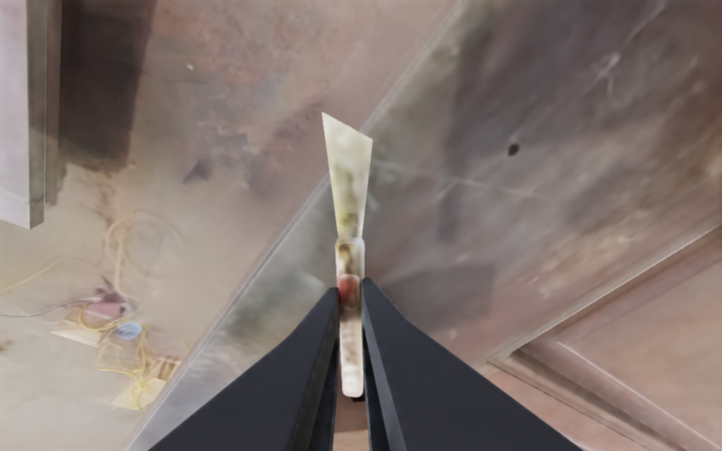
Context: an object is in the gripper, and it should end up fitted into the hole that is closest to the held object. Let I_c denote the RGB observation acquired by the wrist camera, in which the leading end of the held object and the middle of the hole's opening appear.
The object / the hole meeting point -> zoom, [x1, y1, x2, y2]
[270, 311, 410, 451]
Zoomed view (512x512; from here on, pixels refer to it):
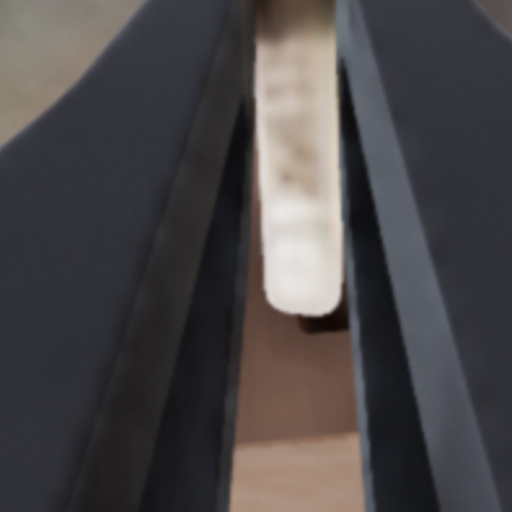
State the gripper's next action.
Tilt the object's rear end 8.1° left, pivoting on its leading end. Twist it 7.7° counterclockwise, as seen from its rear end. Shift the object 3.5 mm right and 8.4 mm away from the camera. Then push it straight in.
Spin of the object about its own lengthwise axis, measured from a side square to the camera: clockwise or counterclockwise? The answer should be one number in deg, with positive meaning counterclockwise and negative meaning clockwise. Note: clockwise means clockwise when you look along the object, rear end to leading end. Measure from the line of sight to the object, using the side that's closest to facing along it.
-8.6
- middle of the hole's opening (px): [336, 308]
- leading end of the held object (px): [303, 301]
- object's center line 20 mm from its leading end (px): [301, 187]
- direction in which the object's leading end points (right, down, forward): [0.00, 0.88, 0.48]
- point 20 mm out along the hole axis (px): [314, 219]
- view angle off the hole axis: 28.1°
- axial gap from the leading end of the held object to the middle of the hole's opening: 19.3 mm
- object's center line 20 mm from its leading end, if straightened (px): [275, 197]
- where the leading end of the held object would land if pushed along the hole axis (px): [327, 384]
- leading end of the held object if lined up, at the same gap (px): [315, 223]
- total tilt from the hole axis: 8.2°
